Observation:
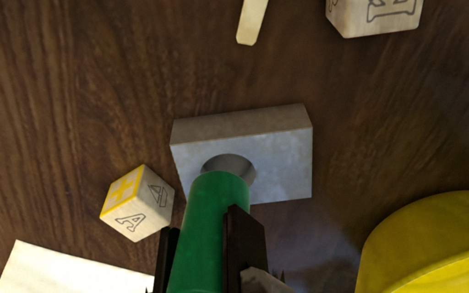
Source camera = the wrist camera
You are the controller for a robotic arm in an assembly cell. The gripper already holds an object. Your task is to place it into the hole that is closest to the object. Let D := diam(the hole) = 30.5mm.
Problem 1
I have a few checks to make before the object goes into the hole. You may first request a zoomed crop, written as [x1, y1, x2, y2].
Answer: [60, 73, 280, 293]
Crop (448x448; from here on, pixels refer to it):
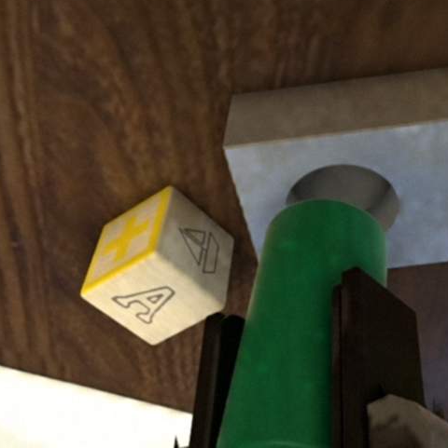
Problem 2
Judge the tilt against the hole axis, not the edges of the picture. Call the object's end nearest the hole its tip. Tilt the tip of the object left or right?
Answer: Left
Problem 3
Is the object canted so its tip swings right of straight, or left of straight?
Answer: Right
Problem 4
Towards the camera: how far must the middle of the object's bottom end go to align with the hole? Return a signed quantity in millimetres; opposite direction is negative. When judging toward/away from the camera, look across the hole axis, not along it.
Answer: -7
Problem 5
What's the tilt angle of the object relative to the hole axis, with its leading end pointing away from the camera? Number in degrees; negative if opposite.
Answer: -1
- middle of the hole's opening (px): [342, 208]
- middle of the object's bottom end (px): [326, 241]
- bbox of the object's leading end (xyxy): [265, 197, 387, 282]
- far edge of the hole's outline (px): [342, 248]
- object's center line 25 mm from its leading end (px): [315, 327]
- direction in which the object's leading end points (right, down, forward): [0.06, -0.62, 0.78]
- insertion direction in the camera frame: [-0.04, -0.61, 0.79]
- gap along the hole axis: 19 mm
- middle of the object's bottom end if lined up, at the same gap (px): [344, 261]
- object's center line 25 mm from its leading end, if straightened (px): [327, 326]
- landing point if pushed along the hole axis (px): [326, 189]
